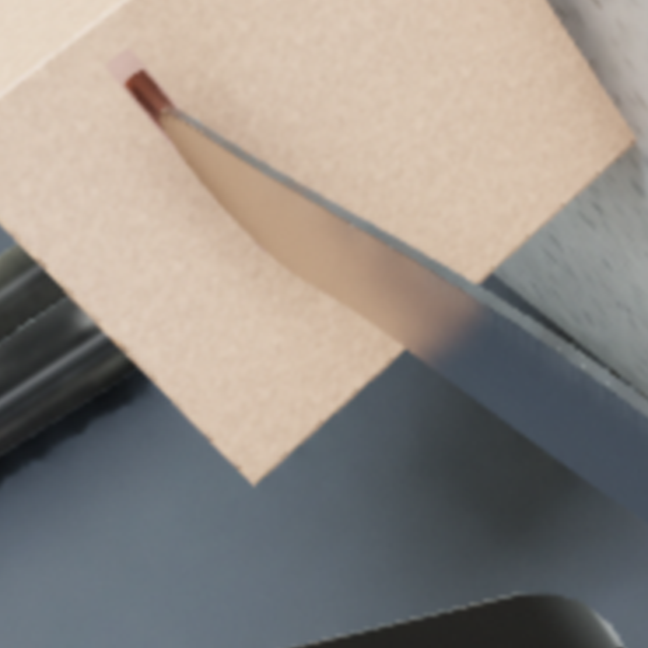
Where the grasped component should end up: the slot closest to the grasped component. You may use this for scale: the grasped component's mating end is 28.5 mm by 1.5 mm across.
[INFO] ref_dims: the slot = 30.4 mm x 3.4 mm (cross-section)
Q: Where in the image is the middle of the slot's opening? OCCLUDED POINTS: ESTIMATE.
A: (199, 155)
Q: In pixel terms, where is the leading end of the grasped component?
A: (193, 164)
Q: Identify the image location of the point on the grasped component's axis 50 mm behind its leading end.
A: (334, 255)
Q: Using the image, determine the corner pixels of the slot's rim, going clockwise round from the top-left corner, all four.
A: (121, 83), (142, 67), (271, 221), (252, 237)
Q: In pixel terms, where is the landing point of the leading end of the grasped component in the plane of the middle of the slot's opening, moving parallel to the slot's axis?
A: (192, 164)
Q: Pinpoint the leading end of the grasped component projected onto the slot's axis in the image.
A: (200, 155)
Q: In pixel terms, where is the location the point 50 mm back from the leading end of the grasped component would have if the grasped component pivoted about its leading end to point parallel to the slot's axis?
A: (345, 280)
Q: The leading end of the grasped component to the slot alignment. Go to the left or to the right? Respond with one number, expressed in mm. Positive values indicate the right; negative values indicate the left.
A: 1.1
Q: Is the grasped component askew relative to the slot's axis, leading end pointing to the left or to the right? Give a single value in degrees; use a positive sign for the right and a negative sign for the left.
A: 1.1
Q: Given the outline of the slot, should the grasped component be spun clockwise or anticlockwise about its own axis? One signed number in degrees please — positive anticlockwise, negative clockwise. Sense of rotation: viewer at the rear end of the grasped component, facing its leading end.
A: 3.2
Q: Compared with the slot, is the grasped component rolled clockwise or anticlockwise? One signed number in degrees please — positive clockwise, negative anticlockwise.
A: 3.2
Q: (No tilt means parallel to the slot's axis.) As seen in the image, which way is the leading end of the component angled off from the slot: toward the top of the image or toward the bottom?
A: bottom
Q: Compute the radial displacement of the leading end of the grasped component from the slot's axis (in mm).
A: 1.6 mm
